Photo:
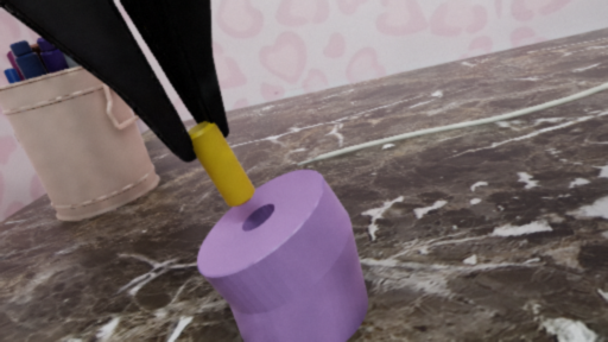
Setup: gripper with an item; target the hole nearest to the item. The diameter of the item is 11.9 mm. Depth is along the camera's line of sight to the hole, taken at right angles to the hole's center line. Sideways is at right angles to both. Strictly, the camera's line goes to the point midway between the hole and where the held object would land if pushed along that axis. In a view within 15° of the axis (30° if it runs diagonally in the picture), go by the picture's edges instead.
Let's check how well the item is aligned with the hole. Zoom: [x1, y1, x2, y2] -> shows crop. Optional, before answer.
[180, 100, 330, 250]
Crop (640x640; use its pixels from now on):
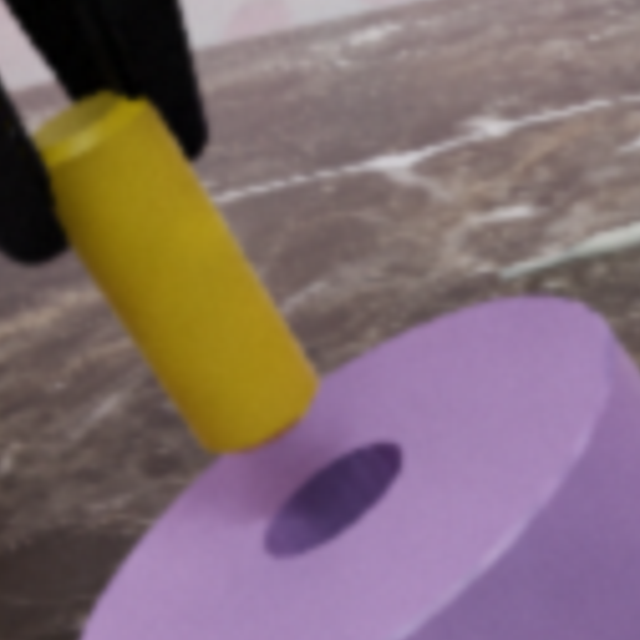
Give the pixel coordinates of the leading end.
[266, 419]
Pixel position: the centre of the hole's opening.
[333, 498]
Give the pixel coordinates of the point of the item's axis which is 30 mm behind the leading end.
[88, 139]
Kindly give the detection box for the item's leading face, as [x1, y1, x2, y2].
[207, 378, 325, 463]
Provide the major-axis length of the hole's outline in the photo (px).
169 px
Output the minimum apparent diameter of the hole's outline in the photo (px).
63 px
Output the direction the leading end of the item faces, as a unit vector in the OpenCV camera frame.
[0.42, 0.80, 0.42]
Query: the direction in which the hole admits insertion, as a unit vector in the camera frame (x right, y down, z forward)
[0.53, 0.77, 0.36]
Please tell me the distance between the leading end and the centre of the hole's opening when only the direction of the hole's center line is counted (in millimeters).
8 mm
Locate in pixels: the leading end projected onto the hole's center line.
[278, 430]
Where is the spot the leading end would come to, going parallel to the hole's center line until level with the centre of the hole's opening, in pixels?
[319, 486]
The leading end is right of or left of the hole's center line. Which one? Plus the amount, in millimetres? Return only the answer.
0 mm
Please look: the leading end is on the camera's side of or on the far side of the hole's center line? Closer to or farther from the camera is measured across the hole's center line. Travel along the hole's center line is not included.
far side
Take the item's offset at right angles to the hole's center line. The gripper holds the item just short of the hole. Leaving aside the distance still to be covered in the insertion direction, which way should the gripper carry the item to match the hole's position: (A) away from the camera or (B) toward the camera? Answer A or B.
B
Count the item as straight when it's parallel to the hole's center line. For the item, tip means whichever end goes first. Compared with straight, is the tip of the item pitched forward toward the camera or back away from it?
The tip is pitched back away from the camera.
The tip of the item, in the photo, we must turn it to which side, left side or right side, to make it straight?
right
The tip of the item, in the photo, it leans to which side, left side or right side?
left
